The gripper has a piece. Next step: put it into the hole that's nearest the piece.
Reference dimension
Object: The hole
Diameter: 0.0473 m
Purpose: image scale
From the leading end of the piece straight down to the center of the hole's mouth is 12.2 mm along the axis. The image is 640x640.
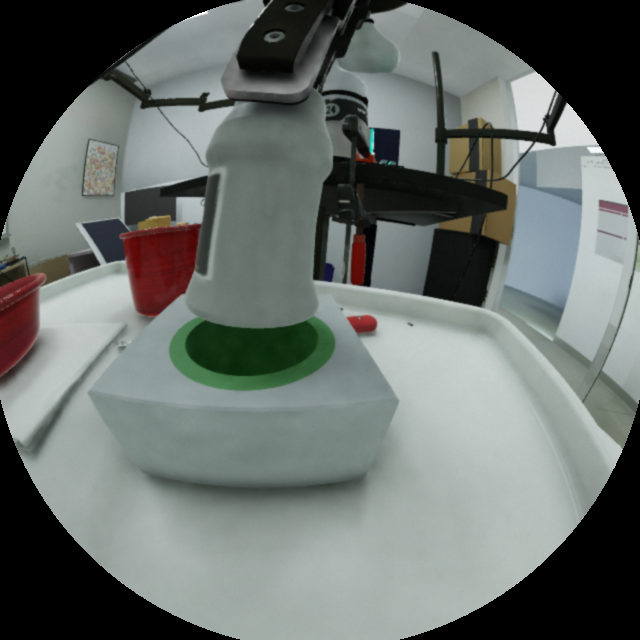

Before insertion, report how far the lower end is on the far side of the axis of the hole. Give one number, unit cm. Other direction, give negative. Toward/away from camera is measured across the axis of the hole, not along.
0.02

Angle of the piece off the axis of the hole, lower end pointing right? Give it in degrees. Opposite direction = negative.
-5

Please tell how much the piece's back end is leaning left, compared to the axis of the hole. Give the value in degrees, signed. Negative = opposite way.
-5

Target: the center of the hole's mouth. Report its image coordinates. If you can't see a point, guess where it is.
(251, 334)

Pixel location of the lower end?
(251, 300)

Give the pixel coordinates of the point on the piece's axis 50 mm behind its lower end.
(271, 148)

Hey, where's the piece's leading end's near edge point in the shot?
(253, 329)

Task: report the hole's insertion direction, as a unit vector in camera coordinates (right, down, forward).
[-0.08, 0.91, 0.40]

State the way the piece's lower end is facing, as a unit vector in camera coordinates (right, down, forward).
[-0.15, 0.92, 0.36]

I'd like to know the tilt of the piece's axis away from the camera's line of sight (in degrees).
72 degrees

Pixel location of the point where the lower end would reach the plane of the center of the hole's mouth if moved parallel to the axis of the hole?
(253, 333)

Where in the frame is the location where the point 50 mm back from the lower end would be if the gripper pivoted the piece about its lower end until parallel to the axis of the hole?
(257, 146)
